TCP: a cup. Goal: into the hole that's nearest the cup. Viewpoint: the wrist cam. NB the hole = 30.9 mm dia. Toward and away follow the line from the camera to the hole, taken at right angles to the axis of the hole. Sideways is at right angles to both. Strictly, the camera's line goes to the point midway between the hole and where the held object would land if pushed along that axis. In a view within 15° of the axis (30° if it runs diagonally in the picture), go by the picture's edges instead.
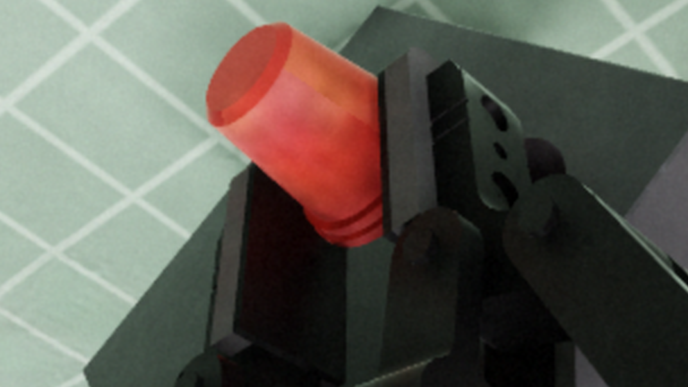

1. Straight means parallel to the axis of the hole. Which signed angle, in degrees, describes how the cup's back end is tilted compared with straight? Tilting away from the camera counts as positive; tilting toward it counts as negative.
-4°

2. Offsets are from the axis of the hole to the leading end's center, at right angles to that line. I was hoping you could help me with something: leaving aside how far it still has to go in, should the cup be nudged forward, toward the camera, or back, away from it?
forward

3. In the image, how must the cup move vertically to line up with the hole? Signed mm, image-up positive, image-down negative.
+8.5 mm

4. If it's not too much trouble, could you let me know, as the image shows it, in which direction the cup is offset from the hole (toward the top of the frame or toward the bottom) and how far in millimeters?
Toward the bottom of the frame, 8.5 mm

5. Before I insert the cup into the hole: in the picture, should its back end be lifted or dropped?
Lifted

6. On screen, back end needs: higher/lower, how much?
Higher, 4°
